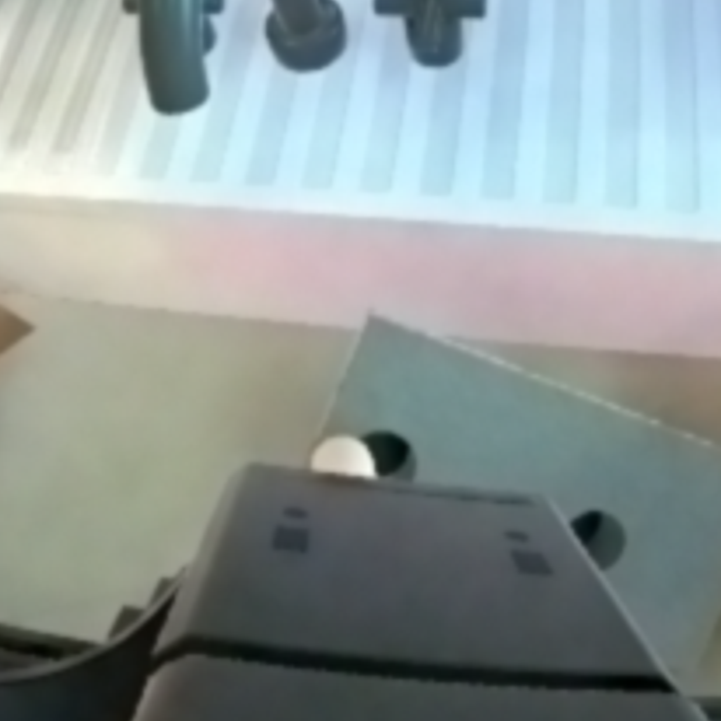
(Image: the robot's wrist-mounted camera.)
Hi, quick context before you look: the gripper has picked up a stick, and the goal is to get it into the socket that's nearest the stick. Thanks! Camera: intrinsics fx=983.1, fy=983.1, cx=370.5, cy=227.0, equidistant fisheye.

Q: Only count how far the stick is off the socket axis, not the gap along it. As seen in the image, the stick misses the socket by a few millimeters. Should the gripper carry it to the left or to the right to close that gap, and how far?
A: To the right, 11 mm
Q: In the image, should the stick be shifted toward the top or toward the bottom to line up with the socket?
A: Toward the bottom
